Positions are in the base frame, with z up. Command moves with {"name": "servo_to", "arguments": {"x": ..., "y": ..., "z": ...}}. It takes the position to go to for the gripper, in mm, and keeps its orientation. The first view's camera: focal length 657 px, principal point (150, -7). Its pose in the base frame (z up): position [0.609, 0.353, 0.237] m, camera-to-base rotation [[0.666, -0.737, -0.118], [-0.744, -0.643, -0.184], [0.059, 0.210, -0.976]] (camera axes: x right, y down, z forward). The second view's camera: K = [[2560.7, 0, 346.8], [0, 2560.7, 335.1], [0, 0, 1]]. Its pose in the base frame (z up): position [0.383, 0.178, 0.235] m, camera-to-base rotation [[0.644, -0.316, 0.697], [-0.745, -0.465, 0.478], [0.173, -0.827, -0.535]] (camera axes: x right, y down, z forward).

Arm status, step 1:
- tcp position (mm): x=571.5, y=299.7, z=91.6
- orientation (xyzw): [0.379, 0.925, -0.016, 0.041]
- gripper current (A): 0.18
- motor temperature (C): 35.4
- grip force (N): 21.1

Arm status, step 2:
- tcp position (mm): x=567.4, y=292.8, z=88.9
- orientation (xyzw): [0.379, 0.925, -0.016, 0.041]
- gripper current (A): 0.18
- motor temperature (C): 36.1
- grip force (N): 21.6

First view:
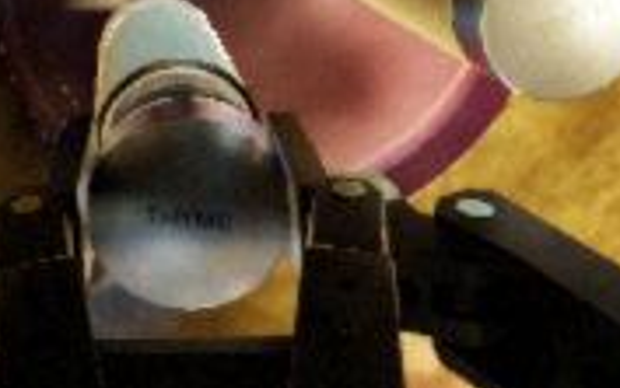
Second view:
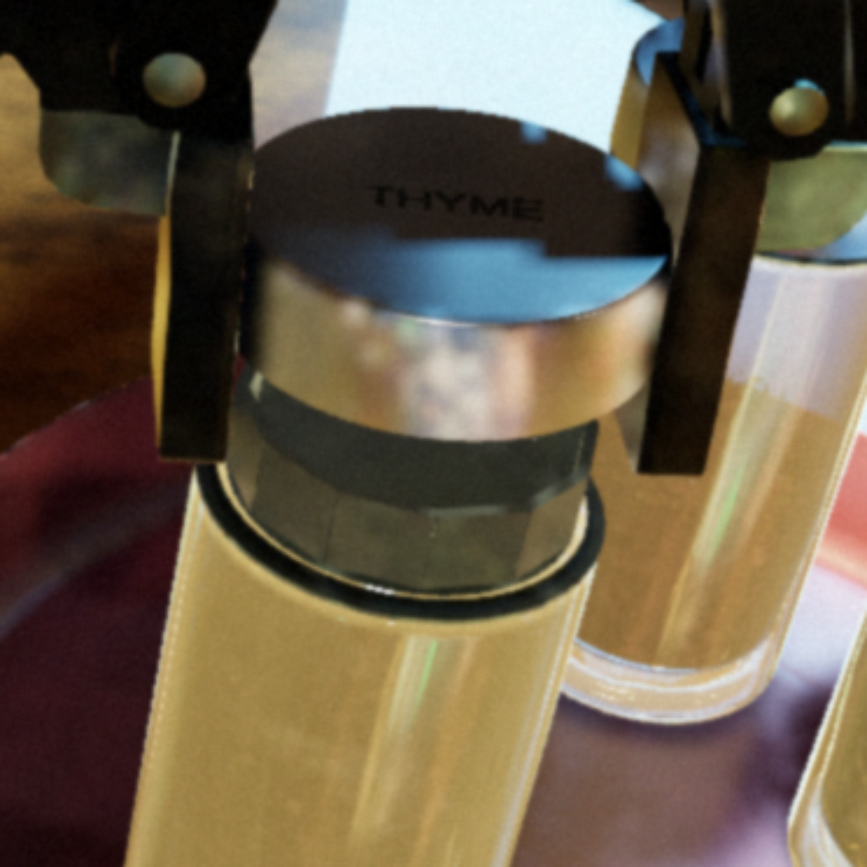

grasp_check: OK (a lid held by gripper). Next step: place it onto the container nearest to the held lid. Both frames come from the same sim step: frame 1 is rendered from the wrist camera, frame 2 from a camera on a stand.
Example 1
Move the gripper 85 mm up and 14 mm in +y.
{"name": "servo_to", "arguments": {"x": 567.4, "y": 306.8, "z": 173.9}}
